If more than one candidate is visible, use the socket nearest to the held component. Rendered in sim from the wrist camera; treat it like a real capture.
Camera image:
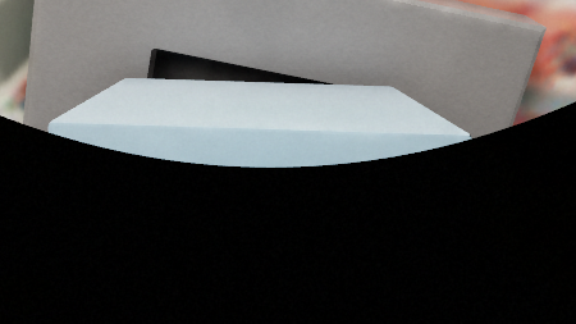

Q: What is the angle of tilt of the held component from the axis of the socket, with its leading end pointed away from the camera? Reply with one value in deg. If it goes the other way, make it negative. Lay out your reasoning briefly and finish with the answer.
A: If it were straight, the held component would be seen about 27° from end-on
It's seen about 17° from end-on
Its tail end leans 27 - 17 = 10° closer to the camera, so its leading end points farther from the camera
=> 10

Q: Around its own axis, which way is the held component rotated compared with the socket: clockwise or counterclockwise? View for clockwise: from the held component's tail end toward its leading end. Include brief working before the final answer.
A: Across its leading end, its midline runs from (123, 210) to (385, 218)
Matched to the socket, that would run from (125, 189) to (382, 239)
So it's rolled about 10° counterclockwise
=> Counterclockwise

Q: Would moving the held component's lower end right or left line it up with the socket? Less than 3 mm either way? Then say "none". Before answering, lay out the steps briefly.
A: Leading end at (255, 214), socket at (258, 196)
Gap along the axis ≈ 8.3 mm
Pushed straight in, it lands at (255, 198)
Its miss has a component of 2.8 px left
Scale that way ≈ 4.2 px/mm
Offset = 2.8 / 4.2 = 0.7 mm
=> none

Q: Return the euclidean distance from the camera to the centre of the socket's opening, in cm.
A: 17.2 cm

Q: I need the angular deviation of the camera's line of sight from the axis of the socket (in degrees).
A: 25°

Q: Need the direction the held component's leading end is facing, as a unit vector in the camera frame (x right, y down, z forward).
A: [-0.01, -0.19, 0.98]

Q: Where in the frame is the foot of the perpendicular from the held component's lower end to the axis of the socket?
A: (258, 212)

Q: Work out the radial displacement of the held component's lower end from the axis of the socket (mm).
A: 0.9 mm
